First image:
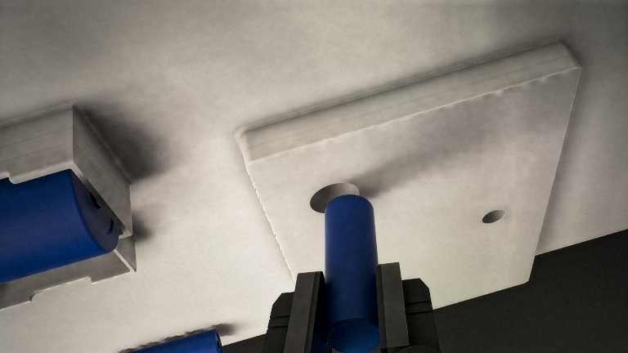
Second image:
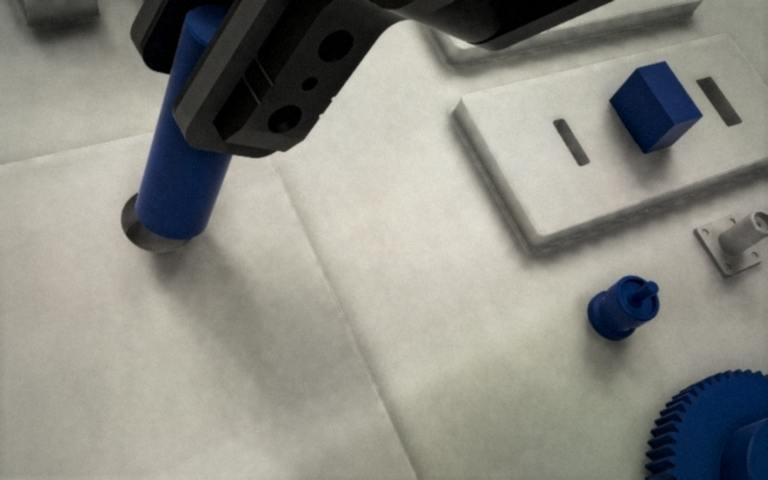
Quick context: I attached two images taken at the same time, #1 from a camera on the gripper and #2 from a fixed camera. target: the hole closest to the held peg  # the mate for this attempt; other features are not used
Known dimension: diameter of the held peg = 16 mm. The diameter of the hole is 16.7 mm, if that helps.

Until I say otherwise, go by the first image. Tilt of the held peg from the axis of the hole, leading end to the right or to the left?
right
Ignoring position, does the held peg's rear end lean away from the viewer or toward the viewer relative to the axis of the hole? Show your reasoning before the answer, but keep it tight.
If it were straight, the held peg would be seen about 58° from end-on
It's seen about 44° from end-on
Its rear end leans 58 - 44 = 14° toward the viewer, so its leading end points away from the viewer
=> toward
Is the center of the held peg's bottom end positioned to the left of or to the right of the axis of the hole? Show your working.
Leading end at [349, 211], hole at [334, 198]
Gap along the axis ≈ 7.3 mm
Pushed straight in, it lands at [343, 193]
Its miss has a component of 9.7 px to the right
Scale that way ≈ 2.99 px/mm
Offset = 9.7 / 2.99 = 3.2 mm
=> right
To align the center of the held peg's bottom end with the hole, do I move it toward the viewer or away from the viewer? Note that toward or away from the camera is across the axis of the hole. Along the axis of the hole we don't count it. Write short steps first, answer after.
The first image: leading end at [349, 211], hole at [334, 198]
The second image: leading end at [172, 214], hole at [159, 219]
Let g be the gap along the axis, d the offset away from the first image's camera, and s the offset to the right in the first image
s ≈ 3.2 mm
In the first image it looks 5.3 mm out along the axis: 0.84 g + 0.55 d = 5.3
In the second image it looks 2.5 mm across the axis (right is positive): -0.92 d + 0.39 s = 2.5
Solving: g = 7.2 mm, d = -1.4 mm
=> away
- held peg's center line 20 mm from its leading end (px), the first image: [351, 257]
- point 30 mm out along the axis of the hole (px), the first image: [358, 276]
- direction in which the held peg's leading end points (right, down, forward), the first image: [0.01, -0.65, 0.76]
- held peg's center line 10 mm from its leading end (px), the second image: [182, 182]
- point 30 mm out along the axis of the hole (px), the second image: [163, 147]
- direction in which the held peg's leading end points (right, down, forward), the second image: [-0.39, 0.66, 0.64]
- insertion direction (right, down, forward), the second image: [-0.27, 0.45, 0.85]
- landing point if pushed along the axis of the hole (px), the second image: [170, 229]
